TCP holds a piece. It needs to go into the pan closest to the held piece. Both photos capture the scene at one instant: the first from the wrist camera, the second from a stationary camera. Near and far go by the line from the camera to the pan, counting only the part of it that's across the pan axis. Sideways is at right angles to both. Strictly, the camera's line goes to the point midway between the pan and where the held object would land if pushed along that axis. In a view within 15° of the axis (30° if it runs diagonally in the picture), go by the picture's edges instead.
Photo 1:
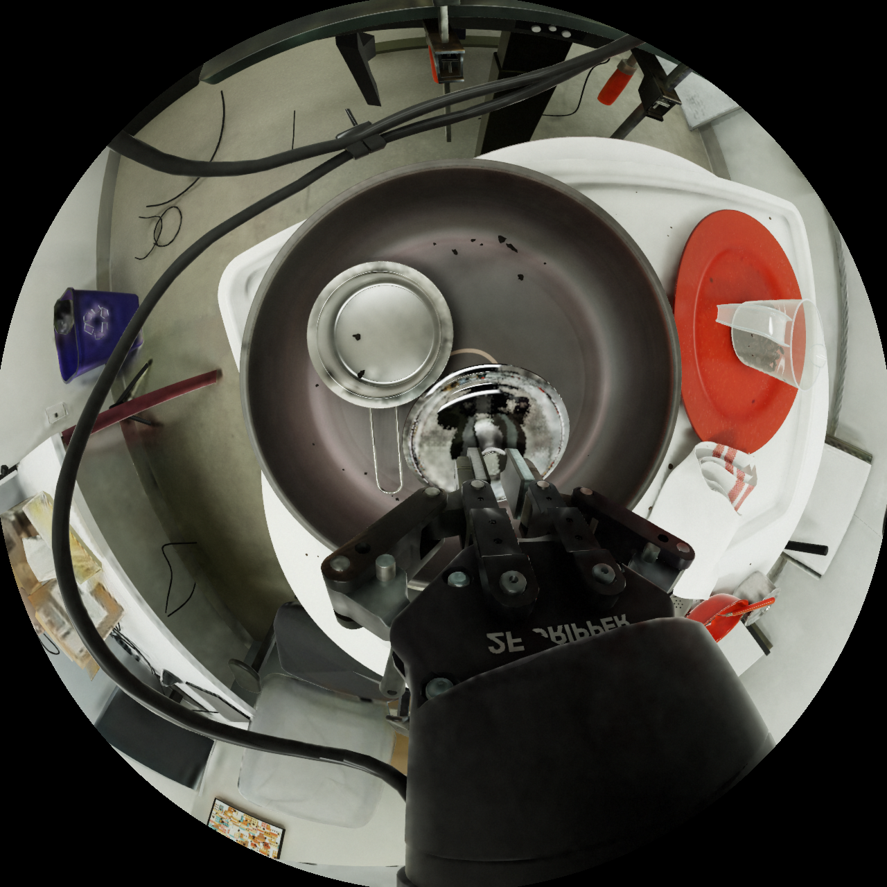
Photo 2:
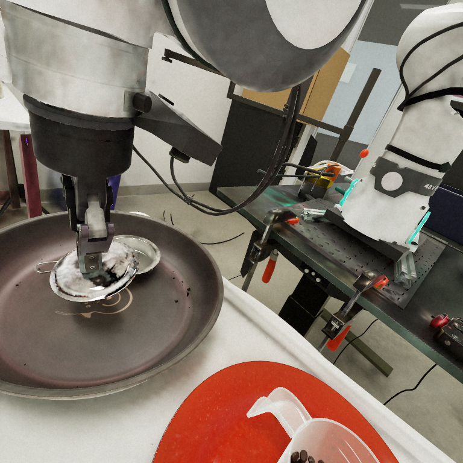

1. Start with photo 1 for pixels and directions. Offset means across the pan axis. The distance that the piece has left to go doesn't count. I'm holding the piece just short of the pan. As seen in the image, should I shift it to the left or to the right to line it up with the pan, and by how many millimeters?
To the left, 5.5 mm
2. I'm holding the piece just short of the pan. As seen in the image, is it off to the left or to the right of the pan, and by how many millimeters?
To the right, 5.5 mm
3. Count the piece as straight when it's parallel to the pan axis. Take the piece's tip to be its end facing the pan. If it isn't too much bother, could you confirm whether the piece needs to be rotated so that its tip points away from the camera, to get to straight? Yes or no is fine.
Yes
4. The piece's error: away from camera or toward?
Away from the camera.
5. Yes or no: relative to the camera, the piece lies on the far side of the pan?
Yes
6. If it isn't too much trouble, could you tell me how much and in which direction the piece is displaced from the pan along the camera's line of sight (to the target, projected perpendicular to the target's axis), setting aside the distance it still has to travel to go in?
19.0 mm away from the camera
